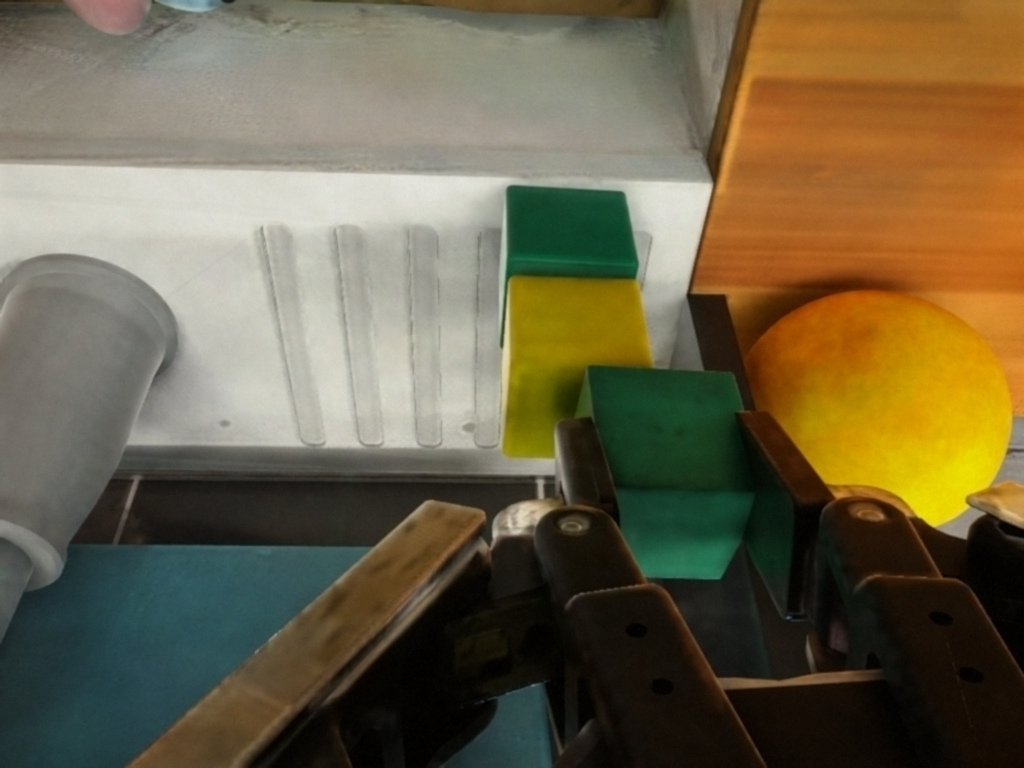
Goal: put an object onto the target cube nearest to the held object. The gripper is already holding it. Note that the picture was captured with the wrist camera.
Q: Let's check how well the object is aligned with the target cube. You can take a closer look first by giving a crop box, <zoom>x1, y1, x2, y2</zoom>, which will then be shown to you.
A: <zoom>400, 240, 860, 700</zoom>
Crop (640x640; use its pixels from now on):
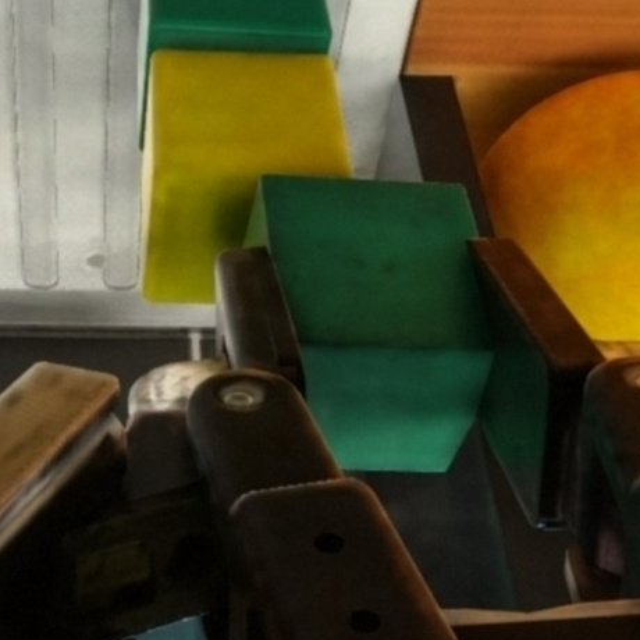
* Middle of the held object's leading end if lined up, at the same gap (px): (244, 262)
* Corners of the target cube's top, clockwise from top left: (152, 178), (354, 183), (322, 310), (142, 307)
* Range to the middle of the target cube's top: 18.8 cm
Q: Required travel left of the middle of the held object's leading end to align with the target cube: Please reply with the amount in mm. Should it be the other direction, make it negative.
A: 14
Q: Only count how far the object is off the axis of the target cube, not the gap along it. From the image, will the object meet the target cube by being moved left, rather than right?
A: Yes
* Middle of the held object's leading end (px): (340, 245)
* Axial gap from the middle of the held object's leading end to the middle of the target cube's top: 3 mm
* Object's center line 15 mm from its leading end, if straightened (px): (353, 326)
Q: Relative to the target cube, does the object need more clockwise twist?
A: No.
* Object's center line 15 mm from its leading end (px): (355, 326)
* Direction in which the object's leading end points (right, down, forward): [-0.04, -0.73, 0.68]
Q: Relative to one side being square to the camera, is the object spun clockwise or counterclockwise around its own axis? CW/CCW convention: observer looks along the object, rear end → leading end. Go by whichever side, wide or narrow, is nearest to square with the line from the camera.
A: Clockwise
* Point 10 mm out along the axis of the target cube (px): (247, 300)
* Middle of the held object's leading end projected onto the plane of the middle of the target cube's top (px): (338, 232)
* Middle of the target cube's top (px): (242, 248)
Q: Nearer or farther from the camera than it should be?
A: nearer
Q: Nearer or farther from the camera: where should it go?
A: farther
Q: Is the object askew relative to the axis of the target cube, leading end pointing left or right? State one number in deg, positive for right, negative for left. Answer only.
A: -1.1
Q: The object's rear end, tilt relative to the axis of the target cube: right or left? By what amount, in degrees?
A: 1.1° right
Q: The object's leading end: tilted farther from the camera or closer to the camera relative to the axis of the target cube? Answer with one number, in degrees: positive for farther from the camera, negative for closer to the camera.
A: -0.2
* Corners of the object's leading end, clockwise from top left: (260, 171), (464, 182), (410, 310), (227, 303)
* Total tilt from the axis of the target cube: 1.1°
